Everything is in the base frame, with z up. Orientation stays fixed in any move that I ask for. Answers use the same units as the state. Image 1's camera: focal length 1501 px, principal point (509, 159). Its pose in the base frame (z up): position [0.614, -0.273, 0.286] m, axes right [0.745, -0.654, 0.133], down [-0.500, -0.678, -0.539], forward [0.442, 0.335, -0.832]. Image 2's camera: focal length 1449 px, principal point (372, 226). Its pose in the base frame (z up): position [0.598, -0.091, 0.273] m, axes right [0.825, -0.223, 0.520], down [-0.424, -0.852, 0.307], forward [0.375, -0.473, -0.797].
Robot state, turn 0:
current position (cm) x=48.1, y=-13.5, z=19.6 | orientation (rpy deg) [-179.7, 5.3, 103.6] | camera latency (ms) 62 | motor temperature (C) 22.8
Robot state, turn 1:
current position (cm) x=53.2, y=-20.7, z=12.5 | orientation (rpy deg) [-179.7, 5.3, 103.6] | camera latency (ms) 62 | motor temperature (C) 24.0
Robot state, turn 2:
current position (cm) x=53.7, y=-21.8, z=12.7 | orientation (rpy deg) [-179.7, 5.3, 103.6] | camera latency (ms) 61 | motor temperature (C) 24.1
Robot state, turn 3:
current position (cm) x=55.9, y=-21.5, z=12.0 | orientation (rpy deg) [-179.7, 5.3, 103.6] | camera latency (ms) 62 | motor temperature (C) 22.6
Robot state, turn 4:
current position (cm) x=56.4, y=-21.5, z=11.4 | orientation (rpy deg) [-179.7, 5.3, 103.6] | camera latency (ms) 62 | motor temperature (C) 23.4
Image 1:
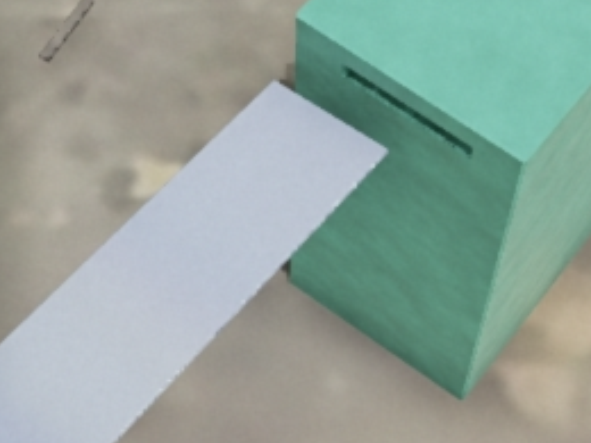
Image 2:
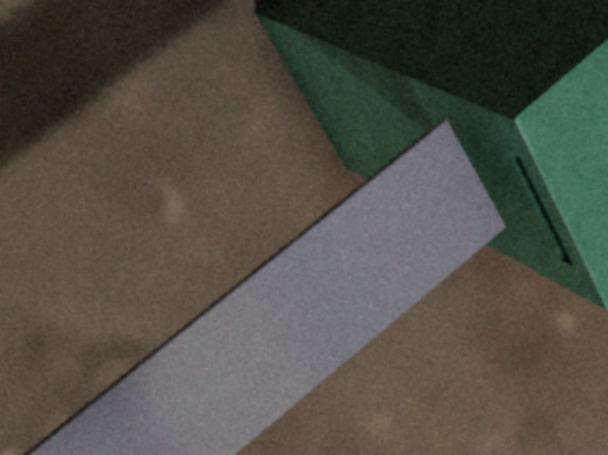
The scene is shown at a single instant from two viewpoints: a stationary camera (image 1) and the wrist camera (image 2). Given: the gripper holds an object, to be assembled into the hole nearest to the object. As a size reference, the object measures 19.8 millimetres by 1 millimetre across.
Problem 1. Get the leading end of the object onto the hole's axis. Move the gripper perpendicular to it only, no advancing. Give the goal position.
x=56.6, y=-22.4, z=11.9

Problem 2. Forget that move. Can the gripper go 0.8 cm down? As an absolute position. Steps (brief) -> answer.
Now at x=56.4, y=-21.5, z=11.4
Move by x=0.0, y=0.0, z=-0.8
x: 56.4 + 0.0 = 56.4
y: -21.5 + 0.0 = -21.5
z: 11.4 - 0.8 = 10.6
=> x=56.4, y=-21.5, z=10.6
